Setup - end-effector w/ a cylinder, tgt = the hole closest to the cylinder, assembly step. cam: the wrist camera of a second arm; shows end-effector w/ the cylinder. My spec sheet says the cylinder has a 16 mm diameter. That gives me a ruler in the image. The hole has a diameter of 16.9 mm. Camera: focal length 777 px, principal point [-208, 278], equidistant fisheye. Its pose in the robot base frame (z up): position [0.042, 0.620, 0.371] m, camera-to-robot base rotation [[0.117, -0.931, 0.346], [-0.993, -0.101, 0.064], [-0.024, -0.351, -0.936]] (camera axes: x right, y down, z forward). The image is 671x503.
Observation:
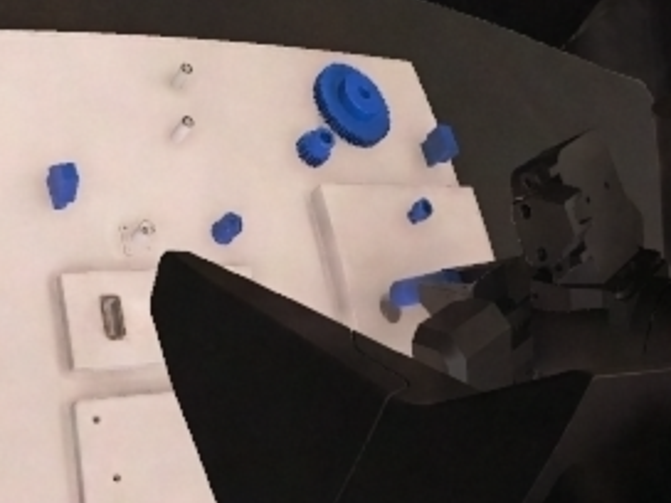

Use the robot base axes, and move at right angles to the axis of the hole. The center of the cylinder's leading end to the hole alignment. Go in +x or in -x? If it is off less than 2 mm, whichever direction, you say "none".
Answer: -x

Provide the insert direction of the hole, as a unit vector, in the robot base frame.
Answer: [0.00, 0.00, -1.00]

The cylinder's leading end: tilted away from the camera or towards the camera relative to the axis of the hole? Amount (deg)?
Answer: Unclear from this view: probably between 5° towards and 27° away. I'd look again from closer, or from another side.

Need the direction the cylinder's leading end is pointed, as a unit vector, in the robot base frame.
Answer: [0.23, 0.00, -0.97]

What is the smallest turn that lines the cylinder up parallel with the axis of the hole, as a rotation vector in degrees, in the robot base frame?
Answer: [0, 13, 0]

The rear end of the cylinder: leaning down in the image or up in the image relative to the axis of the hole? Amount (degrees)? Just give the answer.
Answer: 12° down

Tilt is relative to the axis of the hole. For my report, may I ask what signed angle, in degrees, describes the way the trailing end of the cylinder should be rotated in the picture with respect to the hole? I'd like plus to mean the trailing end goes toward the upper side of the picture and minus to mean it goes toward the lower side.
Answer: +12°

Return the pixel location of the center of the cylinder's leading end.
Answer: [398, 294]

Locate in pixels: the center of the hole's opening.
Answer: [390, 308]

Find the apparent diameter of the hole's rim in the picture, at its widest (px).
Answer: 29

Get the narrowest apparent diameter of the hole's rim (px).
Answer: 19

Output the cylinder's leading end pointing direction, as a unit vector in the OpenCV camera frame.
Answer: [0.05, 0.13, 0.99]

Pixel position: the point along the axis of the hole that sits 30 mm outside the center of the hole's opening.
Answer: [421, 291]

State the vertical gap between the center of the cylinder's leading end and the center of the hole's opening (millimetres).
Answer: 11.6

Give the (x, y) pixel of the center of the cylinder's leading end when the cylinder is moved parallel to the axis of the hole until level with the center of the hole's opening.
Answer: [386, 300]

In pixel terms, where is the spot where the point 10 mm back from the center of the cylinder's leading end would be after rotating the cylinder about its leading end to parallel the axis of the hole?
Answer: [408, 288]
